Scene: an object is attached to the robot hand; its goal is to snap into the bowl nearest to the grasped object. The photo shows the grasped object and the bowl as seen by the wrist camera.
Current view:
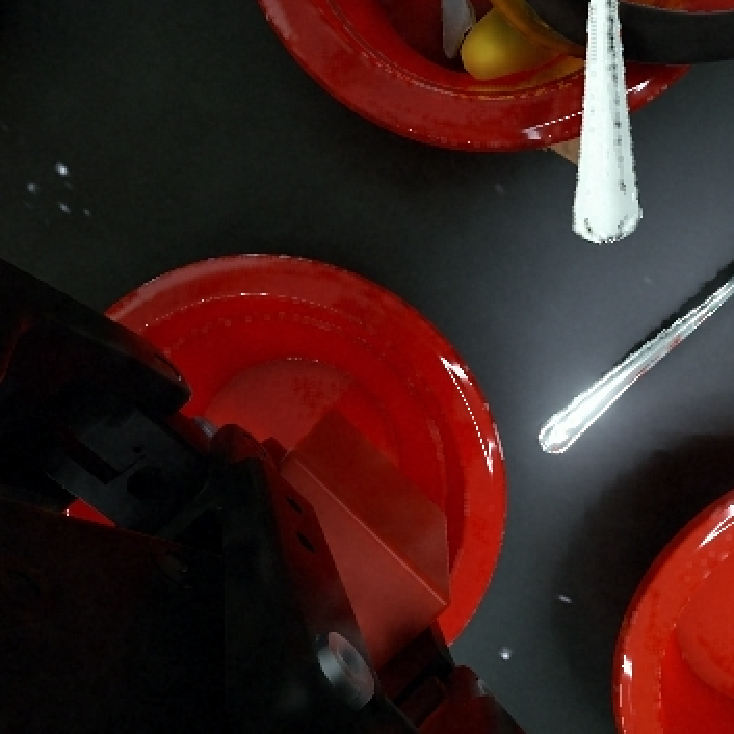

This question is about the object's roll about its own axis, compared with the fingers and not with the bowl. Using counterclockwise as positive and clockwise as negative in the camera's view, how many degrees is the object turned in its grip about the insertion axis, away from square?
+3.0°
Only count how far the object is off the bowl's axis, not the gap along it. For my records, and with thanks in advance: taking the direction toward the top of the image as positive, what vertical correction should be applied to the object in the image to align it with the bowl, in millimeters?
-10 mm
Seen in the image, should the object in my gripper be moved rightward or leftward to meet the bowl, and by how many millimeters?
Leftward, 34 mm
